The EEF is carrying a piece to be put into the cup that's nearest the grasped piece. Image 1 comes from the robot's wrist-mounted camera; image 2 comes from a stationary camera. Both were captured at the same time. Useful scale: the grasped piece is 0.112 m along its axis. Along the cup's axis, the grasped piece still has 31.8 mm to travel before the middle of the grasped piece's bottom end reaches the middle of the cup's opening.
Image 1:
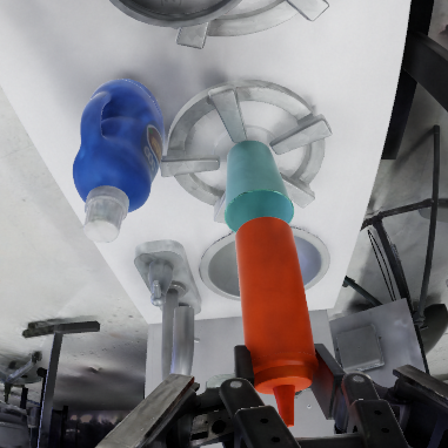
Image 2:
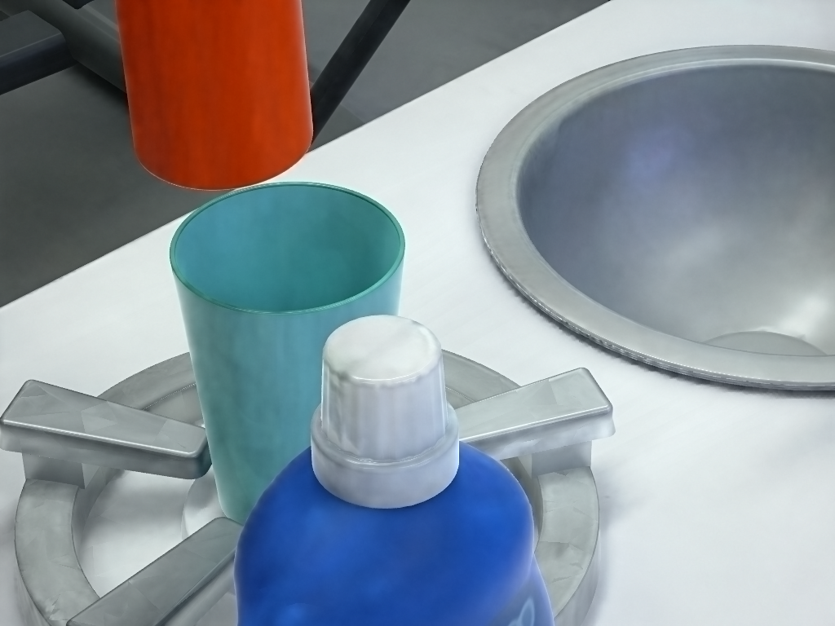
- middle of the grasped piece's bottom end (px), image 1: [263, 236]
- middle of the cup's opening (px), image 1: [259, 215]
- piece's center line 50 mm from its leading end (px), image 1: [274, 307]
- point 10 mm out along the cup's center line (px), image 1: [261, 225]
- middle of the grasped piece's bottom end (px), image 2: [224, 142]
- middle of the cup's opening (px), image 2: [287, 245]
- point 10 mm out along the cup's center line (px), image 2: [285, 205]
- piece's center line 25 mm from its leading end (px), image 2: [212, 31]
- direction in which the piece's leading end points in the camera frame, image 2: [0.04, 0.79, 0.61]
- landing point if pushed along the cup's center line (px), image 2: [233, 275]
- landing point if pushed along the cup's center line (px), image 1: [258, 199]
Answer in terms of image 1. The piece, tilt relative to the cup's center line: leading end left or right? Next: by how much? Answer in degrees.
0 deg
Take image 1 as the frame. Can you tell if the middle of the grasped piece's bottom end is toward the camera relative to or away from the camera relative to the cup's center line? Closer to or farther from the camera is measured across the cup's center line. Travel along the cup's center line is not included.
toward
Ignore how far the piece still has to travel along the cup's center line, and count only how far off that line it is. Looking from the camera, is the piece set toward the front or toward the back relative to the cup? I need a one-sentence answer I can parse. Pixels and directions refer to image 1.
It is set toward the front.
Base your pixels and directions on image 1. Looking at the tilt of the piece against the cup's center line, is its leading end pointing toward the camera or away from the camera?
away
